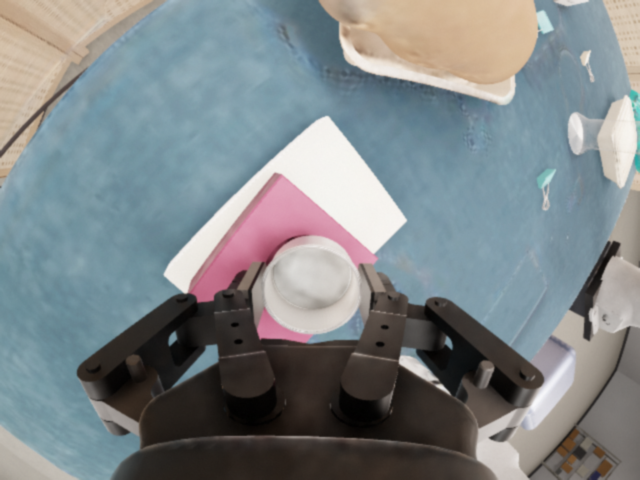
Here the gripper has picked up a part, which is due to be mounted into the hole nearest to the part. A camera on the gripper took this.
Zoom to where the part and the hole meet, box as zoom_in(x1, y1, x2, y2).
zoom_in(200, 160, 380, 340)
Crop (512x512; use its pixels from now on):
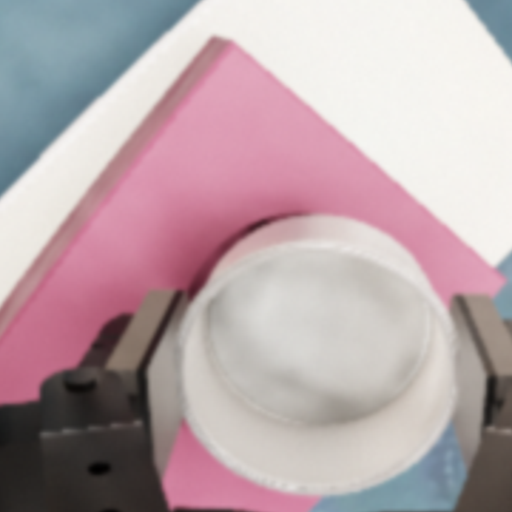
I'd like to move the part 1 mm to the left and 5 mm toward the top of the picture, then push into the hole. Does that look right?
Not yet. That move goes the wrong way. Tilt the part's tail end 16° to the right and 3° toward the top of the picture, pivoting on its leading end. Shift the part 1 mm to the left and 5 mm toward the bottom of the picture. Then push it straight in.
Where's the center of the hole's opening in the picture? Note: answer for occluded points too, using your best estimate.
(295, 324)
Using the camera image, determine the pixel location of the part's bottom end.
(318, 326)
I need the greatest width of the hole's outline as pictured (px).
228 px
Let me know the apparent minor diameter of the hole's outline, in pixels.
205 px
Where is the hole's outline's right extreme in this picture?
(403, 312)
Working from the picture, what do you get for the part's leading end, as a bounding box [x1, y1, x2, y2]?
[199, 212, 436, 427]
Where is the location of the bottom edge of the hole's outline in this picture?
(297, 424)
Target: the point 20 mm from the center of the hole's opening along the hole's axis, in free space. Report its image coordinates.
(320, 362)
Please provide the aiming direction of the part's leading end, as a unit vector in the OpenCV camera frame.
[-0.02, -0.32, 0.95]
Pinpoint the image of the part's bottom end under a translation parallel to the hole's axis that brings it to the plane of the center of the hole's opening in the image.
(299, 300)
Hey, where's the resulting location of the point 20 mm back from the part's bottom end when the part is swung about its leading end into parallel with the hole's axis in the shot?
(348, 368)
